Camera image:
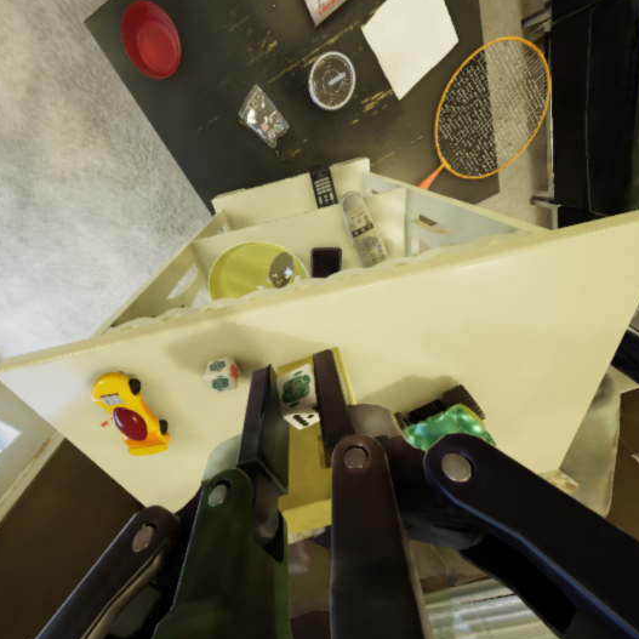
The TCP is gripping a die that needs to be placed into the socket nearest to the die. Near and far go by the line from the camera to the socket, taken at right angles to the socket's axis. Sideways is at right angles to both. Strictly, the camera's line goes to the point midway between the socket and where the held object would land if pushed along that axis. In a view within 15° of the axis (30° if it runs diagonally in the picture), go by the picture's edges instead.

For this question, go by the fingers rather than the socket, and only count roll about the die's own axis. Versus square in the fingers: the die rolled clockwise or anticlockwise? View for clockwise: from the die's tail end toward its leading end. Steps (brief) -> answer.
Across its leading end, its midline runs from (293, 412) to (329, 395)
Square in the fingers, that would run from (292, 409) to (330, 398)
So it's rolled about 9° anticlockwise
Answer: Anticlockwise

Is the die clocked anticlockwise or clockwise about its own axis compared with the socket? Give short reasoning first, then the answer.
Across its leading end, its midline runs from (293, 412) to (329, 395)
Matched to the socket, that would run from (292, 410) to (329, 397)
So it's rolled about 7° anticlockwise
Answer: Anticlockwise

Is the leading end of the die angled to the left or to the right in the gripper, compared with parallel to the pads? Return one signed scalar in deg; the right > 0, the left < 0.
2

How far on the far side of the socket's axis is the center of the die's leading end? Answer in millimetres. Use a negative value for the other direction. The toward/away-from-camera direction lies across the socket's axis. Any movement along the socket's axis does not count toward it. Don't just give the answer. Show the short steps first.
Leading end at (311, 403), socket at (335, 447)
Gap along the axis ≈ 31.7 mm
Pushed straight in, it lands at (335, 447)
Its miss has a component of 0.3 px nearer to the camera
Scale that way ≈ 1.97 px/mm
Offset = 0.3 / 1.97 = 0.2 mm
Answer: -0.2

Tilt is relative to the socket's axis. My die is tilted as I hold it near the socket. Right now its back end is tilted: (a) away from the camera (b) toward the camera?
b

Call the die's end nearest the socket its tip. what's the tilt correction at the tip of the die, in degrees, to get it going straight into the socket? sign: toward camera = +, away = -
+18°

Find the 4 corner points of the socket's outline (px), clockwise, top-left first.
(316, 436), (349, 426), (357, 459), (320, 469)

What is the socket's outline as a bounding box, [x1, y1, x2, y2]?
[316, 426, 357, 469]

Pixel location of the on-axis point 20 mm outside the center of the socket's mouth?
(321, 420)

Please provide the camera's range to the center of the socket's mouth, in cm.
13.9 cm

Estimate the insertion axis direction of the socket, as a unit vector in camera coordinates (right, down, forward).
[0.36, 0.77, 0.52]

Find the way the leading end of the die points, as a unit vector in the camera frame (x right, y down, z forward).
[0.33, 0.56, 0.76]

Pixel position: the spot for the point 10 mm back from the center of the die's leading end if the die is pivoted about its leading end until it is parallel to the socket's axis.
(301, 387)
